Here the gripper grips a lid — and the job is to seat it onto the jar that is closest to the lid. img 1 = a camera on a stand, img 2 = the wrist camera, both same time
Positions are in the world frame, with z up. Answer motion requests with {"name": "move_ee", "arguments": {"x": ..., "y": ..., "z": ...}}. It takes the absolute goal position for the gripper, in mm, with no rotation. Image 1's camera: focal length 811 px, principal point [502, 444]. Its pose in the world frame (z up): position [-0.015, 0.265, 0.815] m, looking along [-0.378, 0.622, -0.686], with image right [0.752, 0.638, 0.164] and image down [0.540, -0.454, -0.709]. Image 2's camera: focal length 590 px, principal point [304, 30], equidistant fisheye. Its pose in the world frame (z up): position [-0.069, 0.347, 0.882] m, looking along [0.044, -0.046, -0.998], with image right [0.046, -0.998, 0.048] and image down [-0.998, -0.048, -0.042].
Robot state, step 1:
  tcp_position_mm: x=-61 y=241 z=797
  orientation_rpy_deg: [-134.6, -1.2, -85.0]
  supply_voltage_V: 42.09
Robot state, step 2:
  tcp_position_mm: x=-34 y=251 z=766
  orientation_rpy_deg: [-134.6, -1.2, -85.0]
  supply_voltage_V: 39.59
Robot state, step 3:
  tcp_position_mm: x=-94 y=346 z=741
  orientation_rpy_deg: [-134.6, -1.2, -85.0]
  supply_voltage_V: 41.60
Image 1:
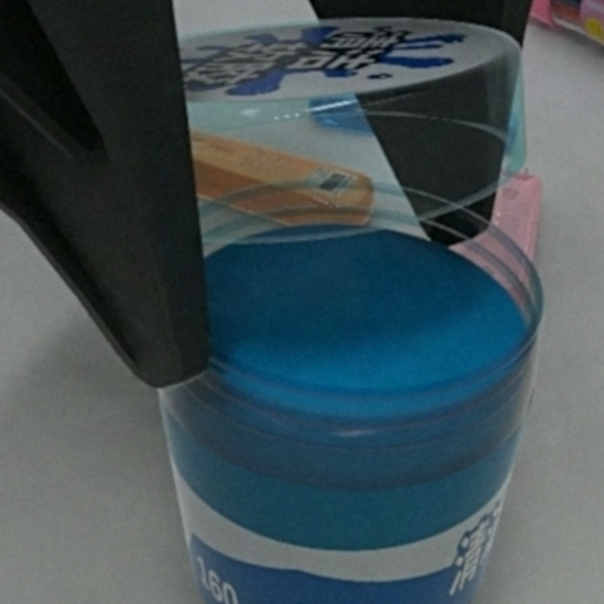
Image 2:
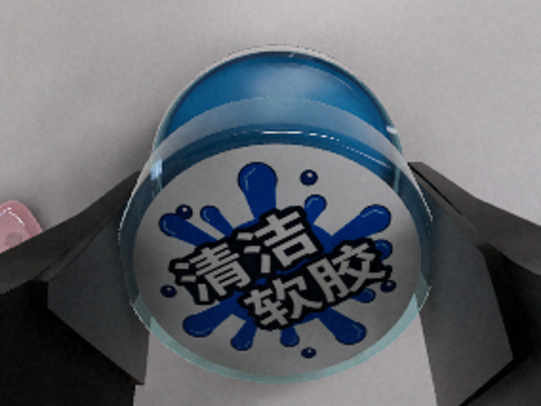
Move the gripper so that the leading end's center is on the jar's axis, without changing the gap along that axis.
{"name": "move_ee", "arguments": {"x": -84, "y": 346, "z": 741}}
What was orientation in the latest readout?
[-134.6, -1.2, -85.0]
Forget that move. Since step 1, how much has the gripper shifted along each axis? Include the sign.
x=-33 y=105 z=-56
